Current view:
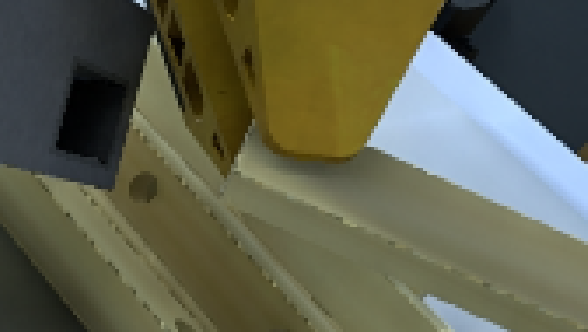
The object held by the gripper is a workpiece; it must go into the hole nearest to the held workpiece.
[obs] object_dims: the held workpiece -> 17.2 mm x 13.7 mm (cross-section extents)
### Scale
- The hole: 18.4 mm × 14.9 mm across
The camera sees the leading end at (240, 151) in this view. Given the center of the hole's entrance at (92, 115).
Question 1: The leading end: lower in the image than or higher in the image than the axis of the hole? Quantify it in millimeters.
0.6 mm lower
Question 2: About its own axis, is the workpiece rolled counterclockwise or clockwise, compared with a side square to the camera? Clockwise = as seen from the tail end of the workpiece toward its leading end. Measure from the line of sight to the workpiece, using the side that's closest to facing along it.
clockwise
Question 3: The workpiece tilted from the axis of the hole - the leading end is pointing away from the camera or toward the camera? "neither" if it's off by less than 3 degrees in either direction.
toward
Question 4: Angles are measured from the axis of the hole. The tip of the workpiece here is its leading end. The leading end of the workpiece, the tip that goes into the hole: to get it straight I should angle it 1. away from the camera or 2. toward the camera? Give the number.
1
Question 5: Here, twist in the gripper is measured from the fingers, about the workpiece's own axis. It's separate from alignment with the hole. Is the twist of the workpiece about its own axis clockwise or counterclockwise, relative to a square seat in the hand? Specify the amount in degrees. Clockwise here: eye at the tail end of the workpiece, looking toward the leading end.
4 degrees counterclockwise
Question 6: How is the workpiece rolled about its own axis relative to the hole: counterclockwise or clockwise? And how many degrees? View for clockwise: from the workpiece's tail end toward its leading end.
18 degrees clockwise
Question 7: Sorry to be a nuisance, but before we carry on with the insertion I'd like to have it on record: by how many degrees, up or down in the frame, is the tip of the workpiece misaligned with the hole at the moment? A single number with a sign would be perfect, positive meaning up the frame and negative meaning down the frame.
+12°
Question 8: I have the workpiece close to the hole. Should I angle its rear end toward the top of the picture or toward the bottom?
Top
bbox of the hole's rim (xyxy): [55, 63, 126, 163]
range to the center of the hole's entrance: 17.0 cm
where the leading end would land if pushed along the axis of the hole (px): (93, 119)
